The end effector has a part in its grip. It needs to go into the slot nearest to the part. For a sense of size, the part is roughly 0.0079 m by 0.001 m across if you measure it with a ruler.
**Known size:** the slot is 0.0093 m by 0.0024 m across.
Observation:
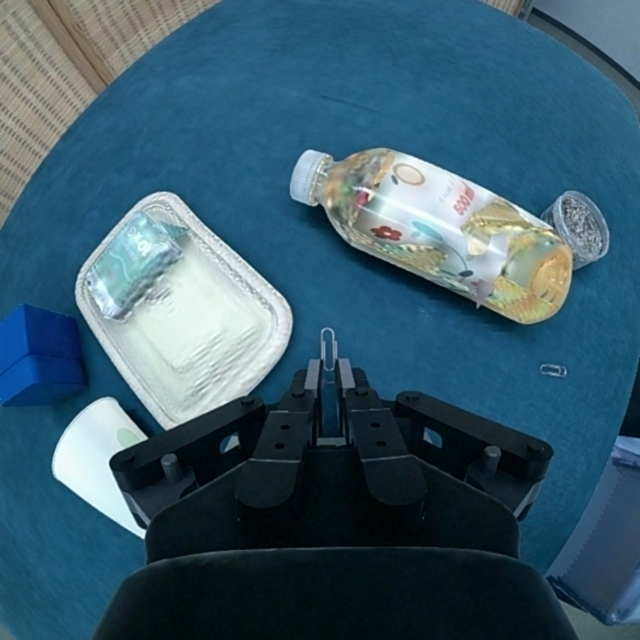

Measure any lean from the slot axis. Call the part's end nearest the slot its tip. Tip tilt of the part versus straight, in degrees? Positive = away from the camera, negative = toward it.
-12°
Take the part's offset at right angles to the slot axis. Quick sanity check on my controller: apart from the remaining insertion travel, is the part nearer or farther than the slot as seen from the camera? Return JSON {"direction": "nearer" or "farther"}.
{"direction": "farther"}
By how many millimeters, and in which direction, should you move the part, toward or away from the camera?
8 mm toward the camera
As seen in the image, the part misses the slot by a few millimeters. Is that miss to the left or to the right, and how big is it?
To the right, 2 mm
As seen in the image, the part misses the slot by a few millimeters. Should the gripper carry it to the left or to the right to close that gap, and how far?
To the left, 2 mm
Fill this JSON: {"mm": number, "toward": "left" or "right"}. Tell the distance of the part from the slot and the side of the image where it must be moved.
{"mm": 2, "toward": "left"}
